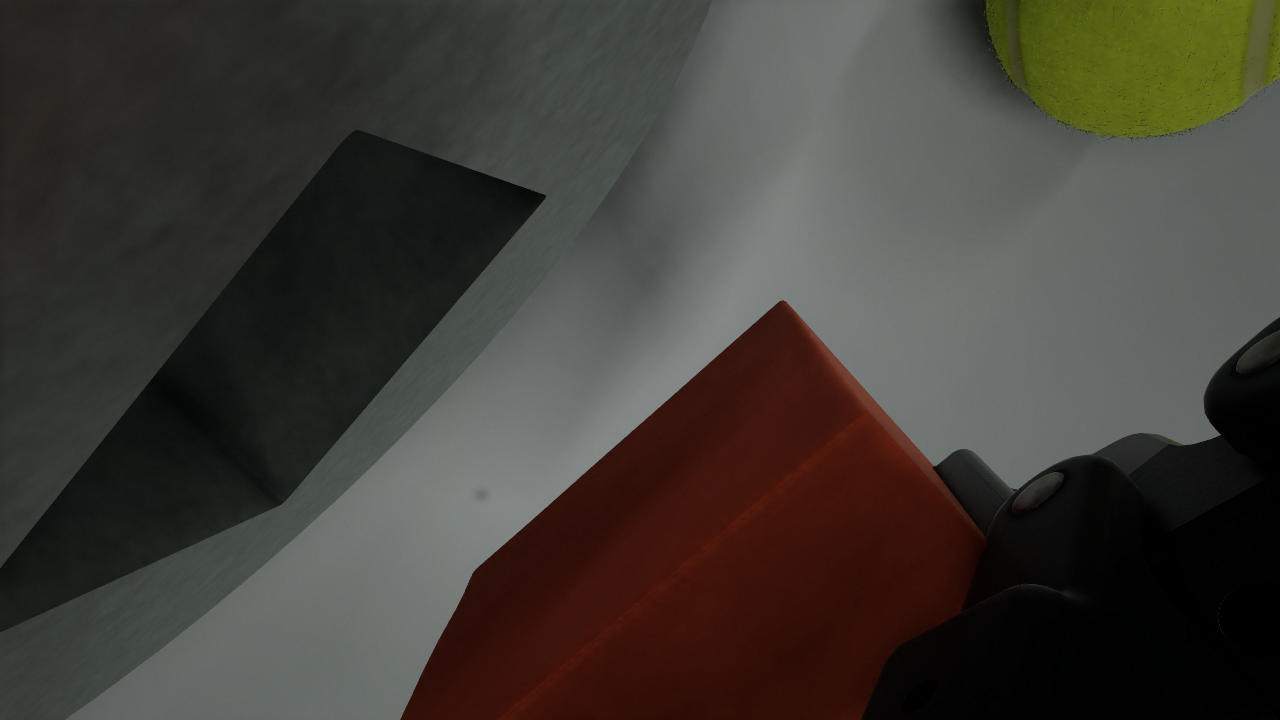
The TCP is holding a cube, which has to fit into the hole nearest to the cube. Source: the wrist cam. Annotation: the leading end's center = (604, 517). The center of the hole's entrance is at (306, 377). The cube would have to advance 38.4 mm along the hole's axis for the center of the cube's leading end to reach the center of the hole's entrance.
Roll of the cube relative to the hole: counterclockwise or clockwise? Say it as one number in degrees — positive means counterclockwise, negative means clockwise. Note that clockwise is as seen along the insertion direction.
1
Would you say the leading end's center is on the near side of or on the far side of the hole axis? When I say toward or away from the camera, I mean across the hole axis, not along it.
Near side
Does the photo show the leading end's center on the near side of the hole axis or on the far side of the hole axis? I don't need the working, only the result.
Near side
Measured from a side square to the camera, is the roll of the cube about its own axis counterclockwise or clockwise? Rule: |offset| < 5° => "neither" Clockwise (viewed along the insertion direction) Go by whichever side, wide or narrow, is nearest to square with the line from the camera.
Counterclockwise
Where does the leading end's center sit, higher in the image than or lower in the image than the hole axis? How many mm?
12.0 mm higher
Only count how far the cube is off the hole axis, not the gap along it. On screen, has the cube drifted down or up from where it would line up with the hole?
Up
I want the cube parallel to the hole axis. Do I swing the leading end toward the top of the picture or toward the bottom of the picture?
Down
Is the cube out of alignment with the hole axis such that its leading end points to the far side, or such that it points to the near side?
Near side
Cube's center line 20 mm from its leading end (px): (721, 638)
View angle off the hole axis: 74°
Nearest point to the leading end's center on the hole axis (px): (531, 591)
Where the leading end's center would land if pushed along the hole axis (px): (361, 288)
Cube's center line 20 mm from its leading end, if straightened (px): (734, 639)
